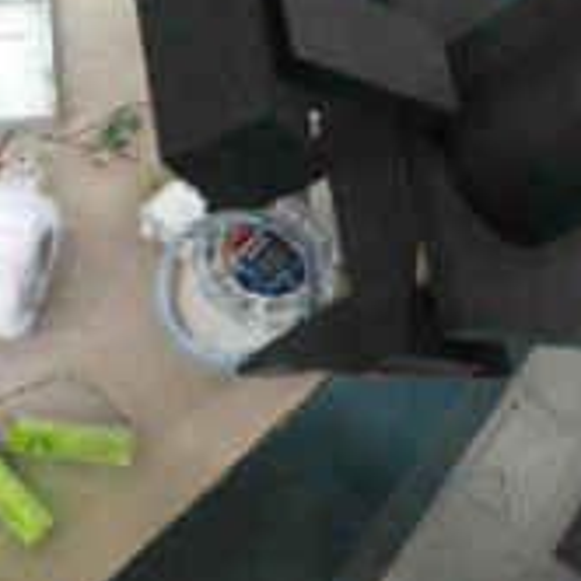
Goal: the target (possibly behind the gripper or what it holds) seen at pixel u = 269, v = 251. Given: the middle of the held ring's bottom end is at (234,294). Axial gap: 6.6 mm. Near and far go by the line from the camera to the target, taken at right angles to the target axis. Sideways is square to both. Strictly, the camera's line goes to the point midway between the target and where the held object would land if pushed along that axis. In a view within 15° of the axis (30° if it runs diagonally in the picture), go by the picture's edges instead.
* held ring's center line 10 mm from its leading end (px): (236,285)
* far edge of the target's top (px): (294,197)
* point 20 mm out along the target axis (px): (282,224)
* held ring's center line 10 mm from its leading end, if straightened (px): (239,282)
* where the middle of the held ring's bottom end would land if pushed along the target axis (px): (231,302)

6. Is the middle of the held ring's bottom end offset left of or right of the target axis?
left

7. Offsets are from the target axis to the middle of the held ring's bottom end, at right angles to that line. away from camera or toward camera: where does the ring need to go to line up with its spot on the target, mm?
away from camera, 25.8 mm

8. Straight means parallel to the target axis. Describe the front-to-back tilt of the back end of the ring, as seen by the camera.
Leaning toward the camera

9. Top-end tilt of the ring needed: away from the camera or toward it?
The top end needs tilting 7° away from the camera.
